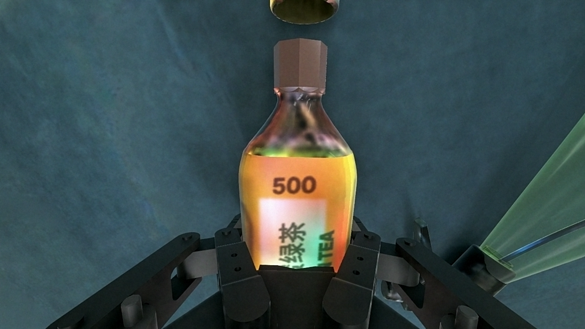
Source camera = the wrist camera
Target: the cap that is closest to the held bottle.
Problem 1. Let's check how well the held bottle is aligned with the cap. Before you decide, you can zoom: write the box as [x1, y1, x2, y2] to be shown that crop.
[180, 0, 440, 260]
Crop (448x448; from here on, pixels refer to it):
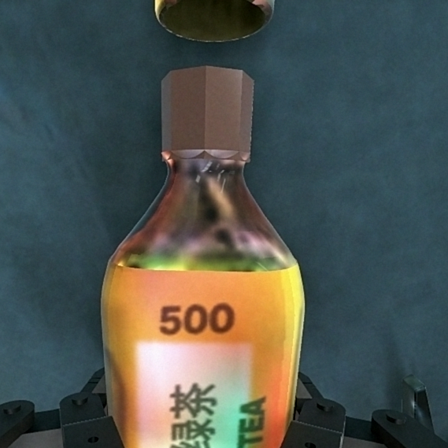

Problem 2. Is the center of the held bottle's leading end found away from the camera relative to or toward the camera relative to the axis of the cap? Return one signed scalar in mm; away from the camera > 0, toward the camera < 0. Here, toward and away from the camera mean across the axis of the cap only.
1

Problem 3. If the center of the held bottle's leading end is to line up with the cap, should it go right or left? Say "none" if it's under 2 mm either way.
none

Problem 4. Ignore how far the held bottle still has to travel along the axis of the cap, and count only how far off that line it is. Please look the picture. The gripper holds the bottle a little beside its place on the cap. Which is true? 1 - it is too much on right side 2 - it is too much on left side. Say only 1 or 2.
2

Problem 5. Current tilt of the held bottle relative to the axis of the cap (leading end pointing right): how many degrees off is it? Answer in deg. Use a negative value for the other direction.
0
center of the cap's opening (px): (213, 21)
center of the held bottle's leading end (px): (207, 80)
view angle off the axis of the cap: 69°
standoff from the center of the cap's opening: 15 mm
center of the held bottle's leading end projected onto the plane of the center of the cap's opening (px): (208, 23)
